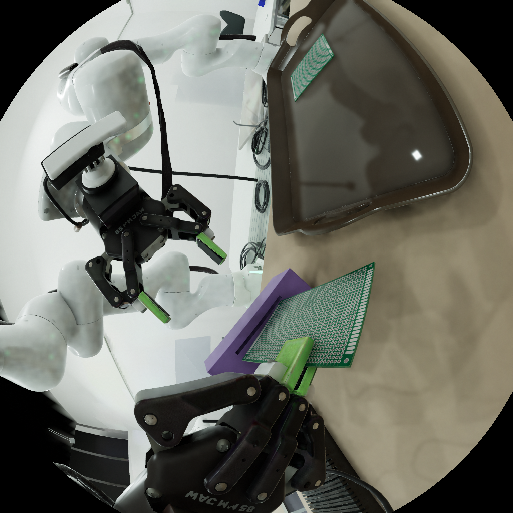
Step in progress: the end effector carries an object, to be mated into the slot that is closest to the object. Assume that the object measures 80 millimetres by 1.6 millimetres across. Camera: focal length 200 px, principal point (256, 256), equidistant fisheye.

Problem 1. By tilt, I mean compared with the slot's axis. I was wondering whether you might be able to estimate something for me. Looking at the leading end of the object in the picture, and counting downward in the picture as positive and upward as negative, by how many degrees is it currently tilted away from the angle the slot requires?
+7°
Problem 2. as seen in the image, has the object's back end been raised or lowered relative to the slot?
it's been raised.
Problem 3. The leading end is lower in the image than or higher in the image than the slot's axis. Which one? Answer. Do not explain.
Lower
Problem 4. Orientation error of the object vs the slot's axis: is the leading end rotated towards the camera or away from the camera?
Towards
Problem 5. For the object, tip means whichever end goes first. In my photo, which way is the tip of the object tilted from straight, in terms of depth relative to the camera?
Toward the camera
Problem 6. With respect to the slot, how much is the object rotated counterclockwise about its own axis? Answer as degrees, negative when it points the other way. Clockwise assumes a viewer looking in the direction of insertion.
0
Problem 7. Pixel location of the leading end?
(263, 328)
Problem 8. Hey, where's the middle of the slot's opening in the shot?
(259, 324)
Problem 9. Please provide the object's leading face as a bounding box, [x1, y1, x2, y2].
[241, 300, 281, 360]
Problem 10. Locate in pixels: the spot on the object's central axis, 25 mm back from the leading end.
(277, 326)
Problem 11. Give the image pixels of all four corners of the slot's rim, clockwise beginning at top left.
(279, 295), (281, 297), (237, 354), (235, 352)
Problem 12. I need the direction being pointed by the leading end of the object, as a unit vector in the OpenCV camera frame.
[-0.48, 0.39, 0.79]
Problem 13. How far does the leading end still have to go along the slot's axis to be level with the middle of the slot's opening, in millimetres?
Can't tell exactly from this far: probably 8 to 31 mm. A closer look would help.
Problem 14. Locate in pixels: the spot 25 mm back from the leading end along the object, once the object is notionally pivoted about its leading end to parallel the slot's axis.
(272, 329)
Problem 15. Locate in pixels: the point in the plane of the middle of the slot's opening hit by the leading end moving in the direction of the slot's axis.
(259, 328)
